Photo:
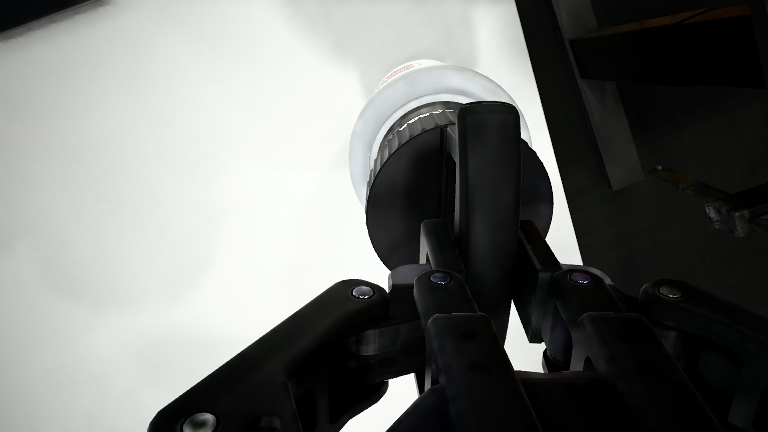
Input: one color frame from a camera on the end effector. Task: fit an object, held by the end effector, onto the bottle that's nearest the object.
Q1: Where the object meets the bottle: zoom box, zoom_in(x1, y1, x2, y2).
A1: zoom_in(320, 60, 580, 320)
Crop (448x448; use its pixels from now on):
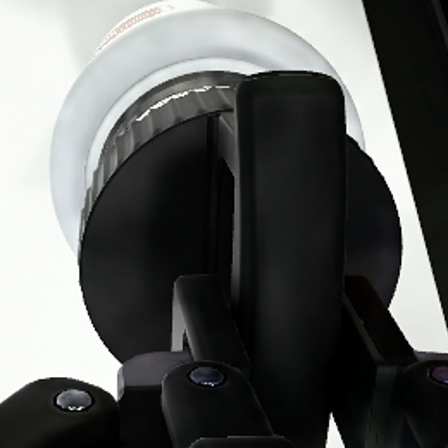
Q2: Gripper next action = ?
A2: Tilt the object's back end 3.9° left and 6.7° up in the image, pivoting on its leading end. Shift the object 0.0014 m left and 0.0033 m up in the image. Then guide it straight on.
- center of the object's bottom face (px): (225, 229)
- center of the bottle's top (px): (215, 201)
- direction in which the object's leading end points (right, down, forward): [-0.03, -0.40, 0.92]
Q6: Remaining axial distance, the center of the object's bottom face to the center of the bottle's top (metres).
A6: Unclear from nearly end-on: roughly 0.0070 to 0.0310 m. A look from the side would help.
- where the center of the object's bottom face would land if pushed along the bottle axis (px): (220, 214)
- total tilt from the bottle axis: 7.8°
